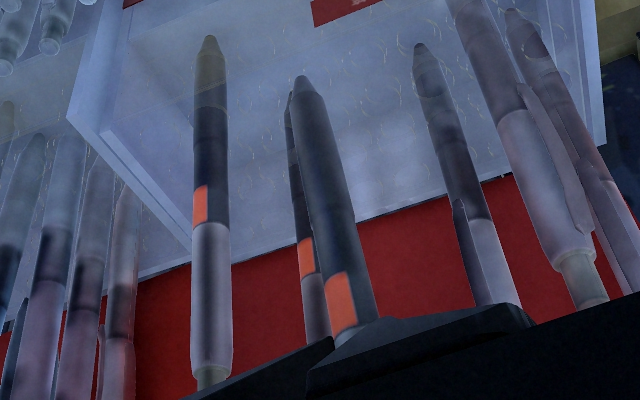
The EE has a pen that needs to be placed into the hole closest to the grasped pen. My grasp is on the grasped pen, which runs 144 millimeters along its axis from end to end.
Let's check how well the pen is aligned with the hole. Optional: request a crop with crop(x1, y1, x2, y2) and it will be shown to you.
crop(240, 20, 380, 160)
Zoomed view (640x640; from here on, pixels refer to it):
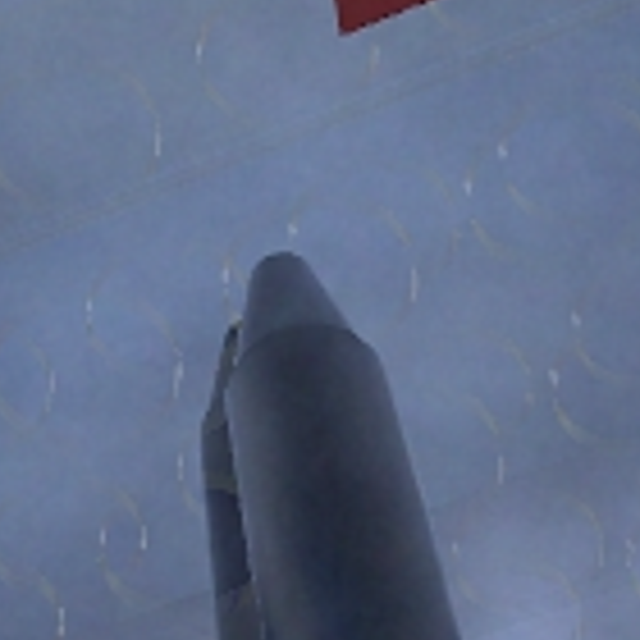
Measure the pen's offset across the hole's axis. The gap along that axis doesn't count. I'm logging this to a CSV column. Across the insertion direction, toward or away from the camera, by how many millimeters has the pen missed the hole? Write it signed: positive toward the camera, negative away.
4.5
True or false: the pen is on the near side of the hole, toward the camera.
True
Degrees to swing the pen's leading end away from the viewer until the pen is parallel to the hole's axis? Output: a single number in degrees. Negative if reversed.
0.0
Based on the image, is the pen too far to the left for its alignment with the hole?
Yes
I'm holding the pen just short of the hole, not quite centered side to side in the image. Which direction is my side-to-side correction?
Rightward.
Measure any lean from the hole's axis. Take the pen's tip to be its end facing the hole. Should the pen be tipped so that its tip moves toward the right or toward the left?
Its tip should move toward the right.
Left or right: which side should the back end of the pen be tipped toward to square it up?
Left
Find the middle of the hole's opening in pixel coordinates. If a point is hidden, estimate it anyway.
(321, 286)
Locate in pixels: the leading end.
(279, 268)
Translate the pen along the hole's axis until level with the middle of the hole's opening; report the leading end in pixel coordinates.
(274, 234)
